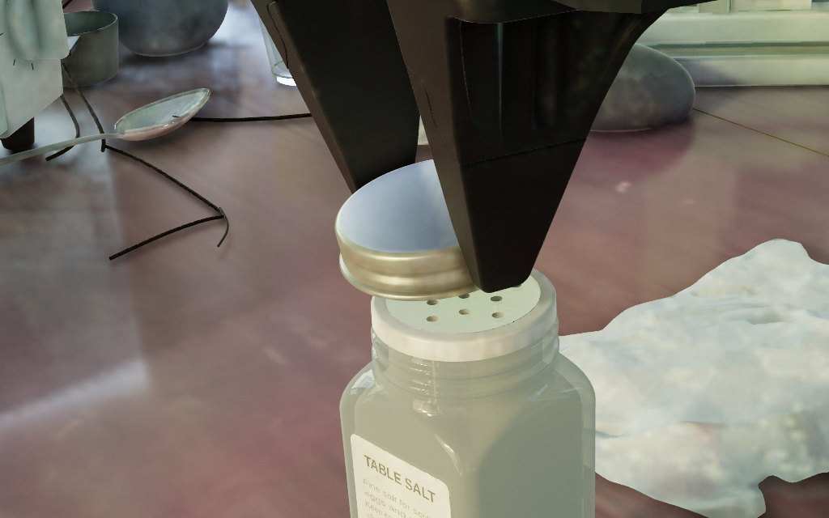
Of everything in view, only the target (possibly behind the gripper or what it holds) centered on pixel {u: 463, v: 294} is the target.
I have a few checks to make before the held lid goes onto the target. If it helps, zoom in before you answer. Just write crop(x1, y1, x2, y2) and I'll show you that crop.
crop(240, 90, 610, 460)
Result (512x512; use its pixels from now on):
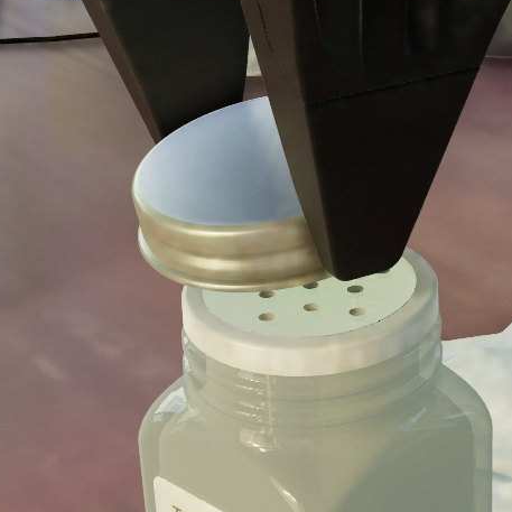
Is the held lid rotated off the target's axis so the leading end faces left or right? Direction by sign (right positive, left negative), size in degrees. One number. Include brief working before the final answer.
Leading end at (281, 215)
10 mm back along its center line: (269, 158)
If it were straight, that would be at (278, 156)
The difference has a component of 9.2 px left
At about 6.61 px/mm, that's 9.2 / 6.61 = 1.4 mm
Its top leans asin(1.4 / 10) = 8° that way, so its leading end points right
Answer: 8
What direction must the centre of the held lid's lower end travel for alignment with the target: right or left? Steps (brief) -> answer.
Leading end at (281, 215), target at (310, 283)
Gap along the axis ≈ 9.2 mm
Pushed straight on, it lands at (284, 268)
Its miss has a component of 24.4 px left
Scale that way ≈ 6.47 px/mm
Offset = 24.4 / 6.47 = 3.8 mm
Answer: right
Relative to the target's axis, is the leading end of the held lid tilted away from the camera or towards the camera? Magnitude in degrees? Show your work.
If it were straight, the held lid would be seen about 64° from end-on
It's seen about 61° from end-on
Its top leans 64 - 61 = 3° towards the camera, so its leading end points away from the camera
Answer: away, 3°
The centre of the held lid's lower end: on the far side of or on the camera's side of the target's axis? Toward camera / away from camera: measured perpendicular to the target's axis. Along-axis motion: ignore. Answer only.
far side
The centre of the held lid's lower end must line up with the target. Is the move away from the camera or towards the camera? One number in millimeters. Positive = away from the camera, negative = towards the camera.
-5.6
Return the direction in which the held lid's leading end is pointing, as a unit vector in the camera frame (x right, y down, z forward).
[0.20, 0.85, 0.49]
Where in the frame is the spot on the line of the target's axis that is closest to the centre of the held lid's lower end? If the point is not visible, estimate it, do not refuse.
(307, 229)
